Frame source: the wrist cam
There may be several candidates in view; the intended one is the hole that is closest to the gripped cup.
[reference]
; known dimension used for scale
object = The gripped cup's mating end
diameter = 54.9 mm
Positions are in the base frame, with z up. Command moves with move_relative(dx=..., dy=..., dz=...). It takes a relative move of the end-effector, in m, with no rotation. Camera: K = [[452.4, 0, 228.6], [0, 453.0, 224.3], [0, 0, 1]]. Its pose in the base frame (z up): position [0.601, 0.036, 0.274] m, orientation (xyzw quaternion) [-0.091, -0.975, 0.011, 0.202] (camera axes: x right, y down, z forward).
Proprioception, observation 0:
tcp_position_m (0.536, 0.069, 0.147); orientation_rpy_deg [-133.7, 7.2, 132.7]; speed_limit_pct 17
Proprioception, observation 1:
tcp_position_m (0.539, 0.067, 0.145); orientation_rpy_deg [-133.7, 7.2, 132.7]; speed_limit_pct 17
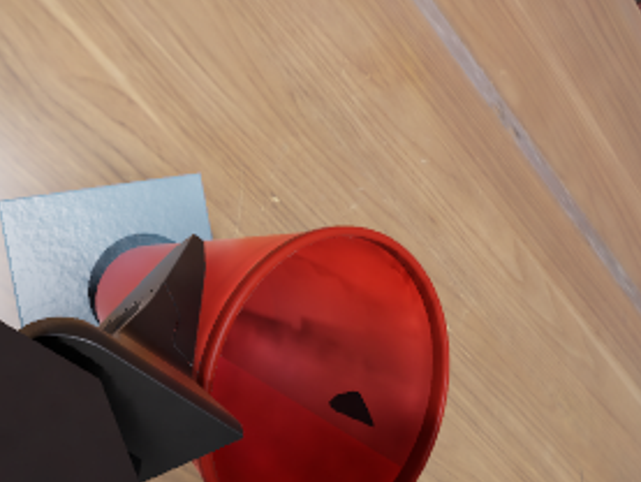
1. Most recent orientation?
[-133.7, 7.2, 132.7]

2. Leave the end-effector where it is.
move_relative(dx=0.000, dy=0.000, dz=0.000)

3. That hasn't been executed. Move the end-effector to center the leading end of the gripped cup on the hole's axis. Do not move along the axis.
move_relative(dx=-0.002, dy=-0.003, dz=0.000)
